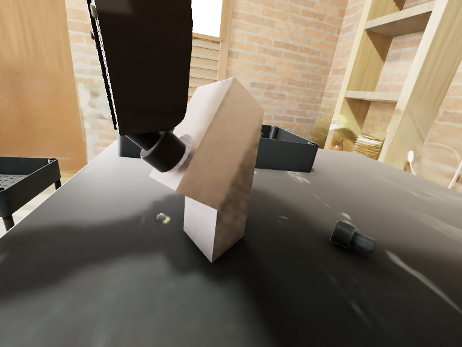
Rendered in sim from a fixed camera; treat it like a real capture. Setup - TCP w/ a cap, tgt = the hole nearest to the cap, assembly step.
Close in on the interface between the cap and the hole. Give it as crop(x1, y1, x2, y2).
crop(130, 100, 240, 210)
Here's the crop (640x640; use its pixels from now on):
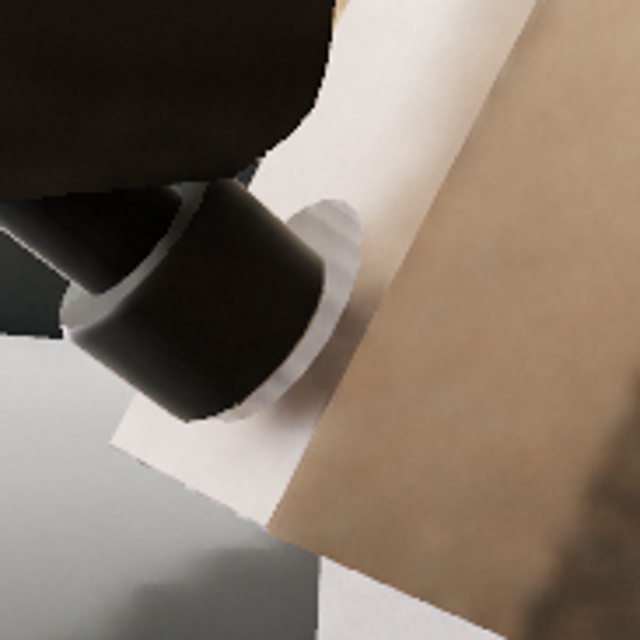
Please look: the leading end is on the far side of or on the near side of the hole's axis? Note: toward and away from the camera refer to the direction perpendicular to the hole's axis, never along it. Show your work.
Leading end at (253, 339), hole at (277, 307)
Gap along the axis ≈ 4.2 mm
Pushed straight in, it lands at (289, 360)
Its miss has a component of 37.4 px to the near side
Scale that way ≈ 4.52 px/mm
Offset = 37.4 / 4.52 = 8.3 mm
Final answer: near side
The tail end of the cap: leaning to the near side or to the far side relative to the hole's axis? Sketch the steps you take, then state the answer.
If it were straight, the cap would be seen about 65° from end-on
It's seen about 68° from end-on
Its tail end leans 68 - 65 = 3° to the far side, so its leading end points to the near side
Final answer: far side
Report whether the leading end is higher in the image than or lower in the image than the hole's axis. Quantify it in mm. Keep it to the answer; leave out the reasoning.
3.9 mm lower
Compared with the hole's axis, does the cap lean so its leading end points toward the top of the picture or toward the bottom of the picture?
down
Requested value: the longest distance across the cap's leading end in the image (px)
218
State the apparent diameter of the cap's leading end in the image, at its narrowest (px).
83
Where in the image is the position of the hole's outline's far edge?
(232, 283)
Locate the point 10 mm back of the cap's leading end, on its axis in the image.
(169, 272)
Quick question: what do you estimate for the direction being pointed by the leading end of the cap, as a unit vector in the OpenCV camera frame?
[0.59, 0.56, 0.58]
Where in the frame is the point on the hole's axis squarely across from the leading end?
(242, 287)
